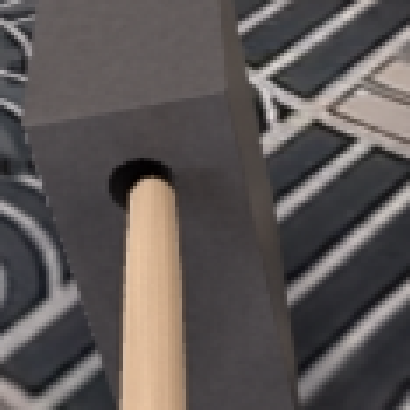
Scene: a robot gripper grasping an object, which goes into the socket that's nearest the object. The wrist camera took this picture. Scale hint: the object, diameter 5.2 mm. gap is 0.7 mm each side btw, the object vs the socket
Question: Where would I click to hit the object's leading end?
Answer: [152, 188]
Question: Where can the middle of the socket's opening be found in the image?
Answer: [142, 186]
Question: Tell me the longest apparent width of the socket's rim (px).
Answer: 71 px
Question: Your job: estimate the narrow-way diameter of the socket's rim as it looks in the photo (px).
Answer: 55 px
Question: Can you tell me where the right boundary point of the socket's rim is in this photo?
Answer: [178, 186]
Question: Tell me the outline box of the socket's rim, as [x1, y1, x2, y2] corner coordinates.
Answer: [107, 157, 178, 213]
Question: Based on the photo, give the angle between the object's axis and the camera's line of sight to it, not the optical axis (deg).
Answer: 50.2 degrees
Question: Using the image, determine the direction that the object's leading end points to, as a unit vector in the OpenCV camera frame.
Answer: [0.06, -0.75, 0.65]
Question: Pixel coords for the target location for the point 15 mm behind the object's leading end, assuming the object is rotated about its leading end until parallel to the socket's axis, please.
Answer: [153, 304]
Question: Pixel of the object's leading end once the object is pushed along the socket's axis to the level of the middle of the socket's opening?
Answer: [152, 168]
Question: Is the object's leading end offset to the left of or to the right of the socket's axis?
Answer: right
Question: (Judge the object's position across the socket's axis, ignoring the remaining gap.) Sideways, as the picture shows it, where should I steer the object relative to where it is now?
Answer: Further left
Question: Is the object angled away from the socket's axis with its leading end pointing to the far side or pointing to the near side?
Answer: near side
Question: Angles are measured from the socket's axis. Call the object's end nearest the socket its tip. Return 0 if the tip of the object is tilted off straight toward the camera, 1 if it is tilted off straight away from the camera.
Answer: 0
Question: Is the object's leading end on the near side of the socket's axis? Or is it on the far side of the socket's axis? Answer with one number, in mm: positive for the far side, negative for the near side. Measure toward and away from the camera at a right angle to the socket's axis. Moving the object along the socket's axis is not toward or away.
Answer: -2
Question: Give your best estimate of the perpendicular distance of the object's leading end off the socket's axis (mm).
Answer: 2 mm
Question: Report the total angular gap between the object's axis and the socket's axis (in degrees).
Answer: 11.7 degrees
